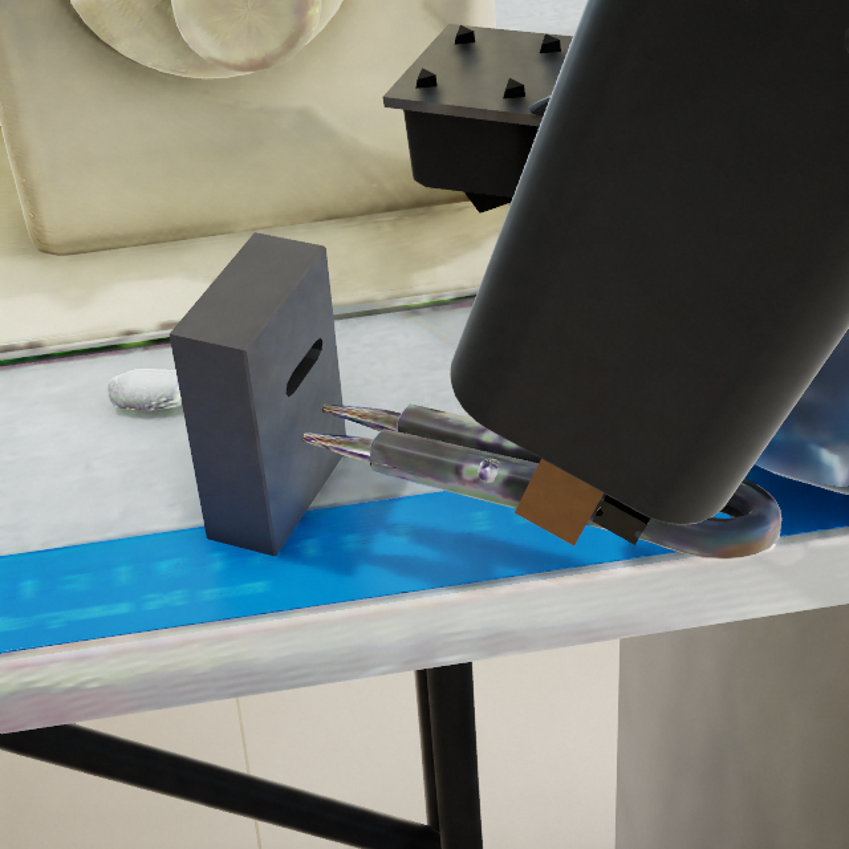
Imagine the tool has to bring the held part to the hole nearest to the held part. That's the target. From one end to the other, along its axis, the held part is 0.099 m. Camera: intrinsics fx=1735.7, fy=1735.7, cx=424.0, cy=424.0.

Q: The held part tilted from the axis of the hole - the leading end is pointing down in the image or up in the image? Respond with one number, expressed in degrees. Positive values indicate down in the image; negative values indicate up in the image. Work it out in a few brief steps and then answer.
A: Leading end at (313, 421)
50 mm back along its center line: (537, 475)
If it were straight, that would be at (537, 473)
The difference has a component of 1.9 px down in the image
At about 4.97 px/mm, that's 1.9 / 4.97 = 0.4 mm
Its tail end leans asin(0.4 / 50) = 0° that way
Answer: 0

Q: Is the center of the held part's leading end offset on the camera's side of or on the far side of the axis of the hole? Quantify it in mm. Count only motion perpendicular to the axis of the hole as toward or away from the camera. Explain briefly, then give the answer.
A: Leading end at (313, 421), hole at (304, 367)
Gap along the axis ≈ 6.8 mm
Pushed straight in, it lands at (284, 415)
Its miss has a component of 9.5 px towards the camera
Scale that way ≈ 1.86 px/mm
Offset = 9.5 / 1.86 = 5.1 mm
Answer: camera's side, 5.1 mm
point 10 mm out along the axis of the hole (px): (347, 376)
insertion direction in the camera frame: [-0.92, -0.21, 0.32]
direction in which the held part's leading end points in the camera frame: [-0.92, -0.22, 0.32]
